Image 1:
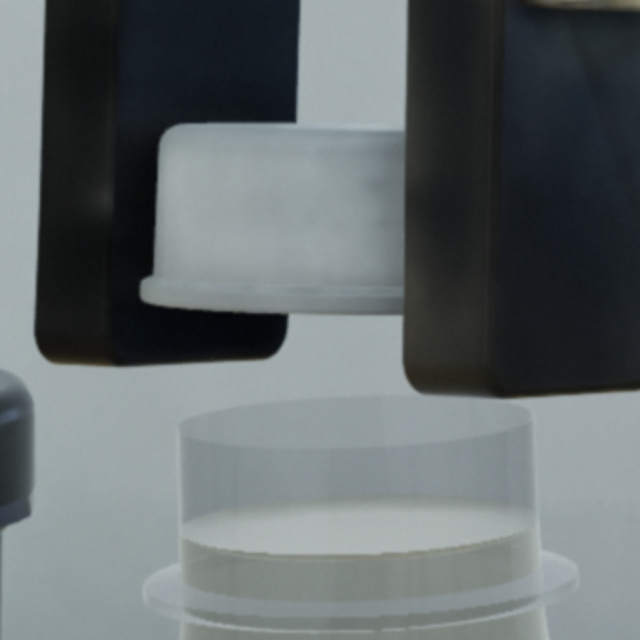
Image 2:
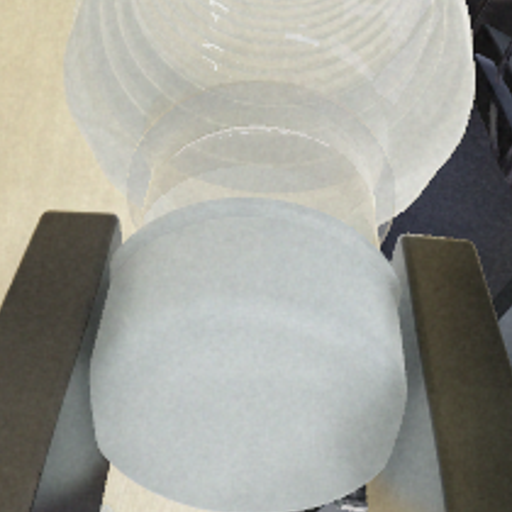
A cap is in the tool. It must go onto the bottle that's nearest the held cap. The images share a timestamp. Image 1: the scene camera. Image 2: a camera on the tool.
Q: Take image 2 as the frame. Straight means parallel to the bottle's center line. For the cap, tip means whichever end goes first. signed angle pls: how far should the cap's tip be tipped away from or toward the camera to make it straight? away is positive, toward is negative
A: -4°

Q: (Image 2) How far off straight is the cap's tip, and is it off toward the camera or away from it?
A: 4°, away from the camera
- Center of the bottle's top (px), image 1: (359, 523)
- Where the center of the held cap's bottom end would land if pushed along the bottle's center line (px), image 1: (356, 523)
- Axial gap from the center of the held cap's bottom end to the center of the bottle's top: 15.6 mm
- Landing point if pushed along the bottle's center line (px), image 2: (257, 225)
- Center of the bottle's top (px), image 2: (259, 224)

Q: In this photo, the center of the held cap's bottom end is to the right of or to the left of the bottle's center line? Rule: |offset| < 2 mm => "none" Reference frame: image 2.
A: none
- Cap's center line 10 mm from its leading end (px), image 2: (244, 412)
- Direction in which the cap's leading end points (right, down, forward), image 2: [0.04, -0.71, 0.70]
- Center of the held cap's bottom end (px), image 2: (249, 330)
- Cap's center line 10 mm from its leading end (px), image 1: (351, 160)
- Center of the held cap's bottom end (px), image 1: (349, 303)
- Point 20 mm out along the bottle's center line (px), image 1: (350, 240)
